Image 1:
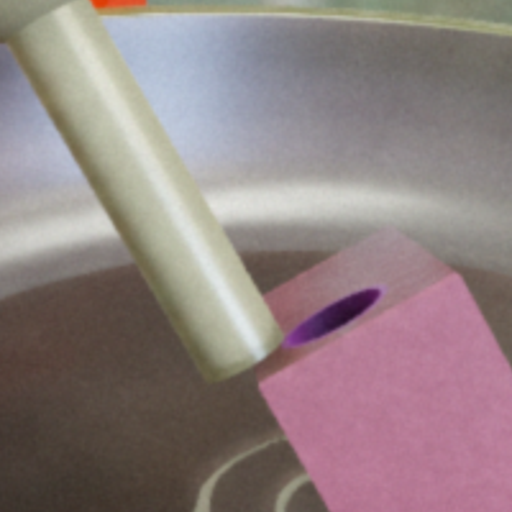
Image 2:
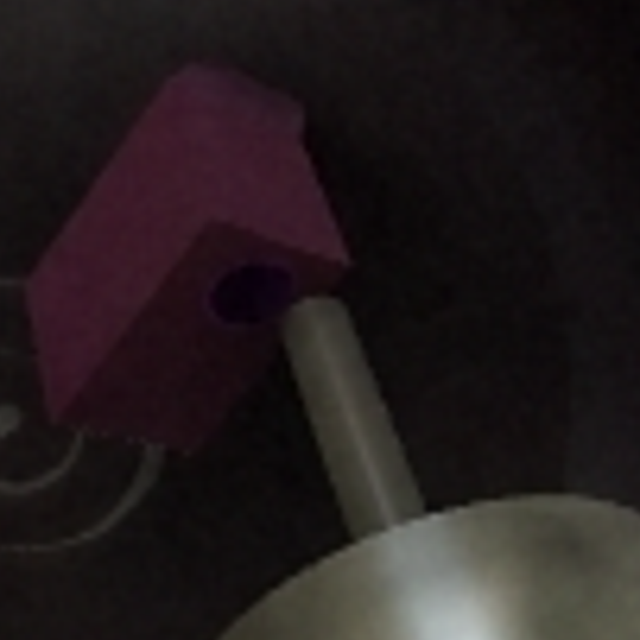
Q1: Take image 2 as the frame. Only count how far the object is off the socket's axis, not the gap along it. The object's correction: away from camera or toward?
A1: Toward the camera.
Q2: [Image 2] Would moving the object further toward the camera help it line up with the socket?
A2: Yes
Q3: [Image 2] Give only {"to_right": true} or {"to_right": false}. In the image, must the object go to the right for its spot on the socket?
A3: {"to_right": false}
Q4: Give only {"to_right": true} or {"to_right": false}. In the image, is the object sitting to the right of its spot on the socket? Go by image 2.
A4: {"to_right": true}
